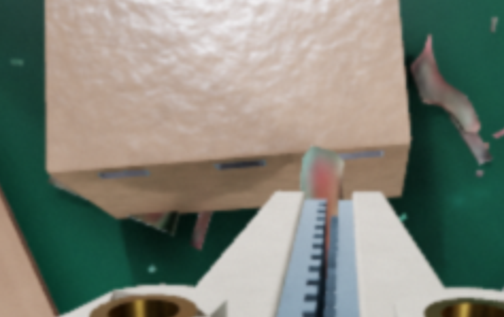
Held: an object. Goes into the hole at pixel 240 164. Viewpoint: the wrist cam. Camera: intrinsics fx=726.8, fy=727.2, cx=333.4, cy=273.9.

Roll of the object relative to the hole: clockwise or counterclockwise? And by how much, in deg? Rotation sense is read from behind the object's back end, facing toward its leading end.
4 degrees clockwise
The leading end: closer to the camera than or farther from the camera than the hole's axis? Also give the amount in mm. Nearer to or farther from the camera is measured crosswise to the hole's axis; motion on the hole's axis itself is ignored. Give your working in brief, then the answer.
Leading end at x=320, y=147, hole at x=240, y=164
Gap along the axis ≈ 1.5 mm
Pushed straight in, it lands at x=319, y=138
Its miss has a component of 22.5 px closer to the camera
Scale that way ≈ 1.97 px/mm
Offset = 22.5 / 1.97 = 11.4 mm
Final answer: 11.4 mm closer
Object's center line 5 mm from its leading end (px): x=321, y=177
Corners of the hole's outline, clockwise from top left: x=215, y=164, x=261, y=160, x=264, y=165, x=219, y=169
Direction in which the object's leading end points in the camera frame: [-0.05, -0.97, 0.24]
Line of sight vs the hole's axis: 72 degrees
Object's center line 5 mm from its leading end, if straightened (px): x=322, y=178
